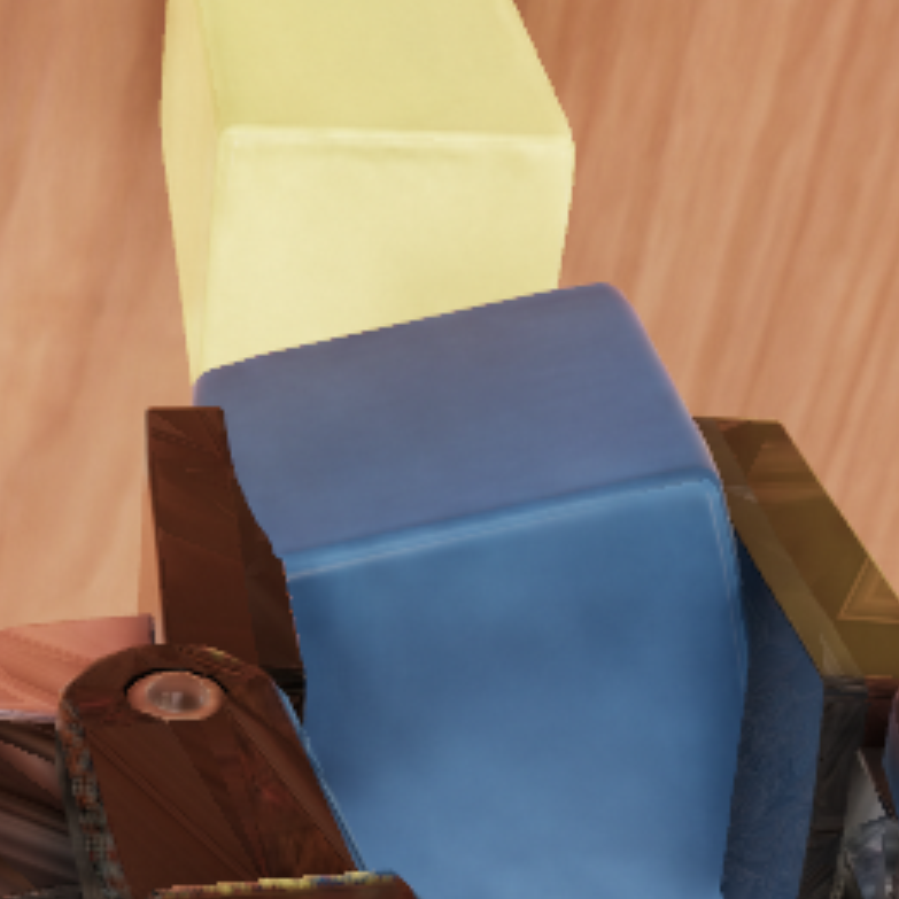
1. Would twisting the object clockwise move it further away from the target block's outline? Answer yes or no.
No

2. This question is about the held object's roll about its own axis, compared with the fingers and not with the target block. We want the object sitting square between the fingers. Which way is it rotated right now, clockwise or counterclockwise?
Right now it's rotated counterclockwise, by 15°.

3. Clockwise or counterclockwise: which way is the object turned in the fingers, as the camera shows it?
counterclockwise

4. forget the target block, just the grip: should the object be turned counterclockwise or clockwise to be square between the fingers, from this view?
clockwise

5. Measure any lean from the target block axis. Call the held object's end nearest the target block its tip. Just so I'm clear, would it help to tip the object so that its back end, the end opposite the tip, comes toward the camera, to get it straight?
No

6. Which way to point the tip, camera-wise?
Toward the camera.

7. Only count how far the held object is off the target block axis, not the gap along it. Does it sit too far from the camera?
No.

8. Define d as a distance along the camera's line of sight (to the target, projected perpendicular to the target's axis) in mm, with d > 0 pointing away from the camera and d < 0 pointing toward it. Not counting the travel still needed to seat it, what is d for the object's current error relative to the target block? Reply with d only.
-2.4

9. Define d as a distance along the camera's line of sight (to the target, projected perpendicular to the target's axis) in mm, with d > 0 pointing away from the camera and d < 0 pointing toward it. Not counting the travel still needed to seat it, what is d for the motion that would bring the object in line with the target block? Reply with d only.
2.4
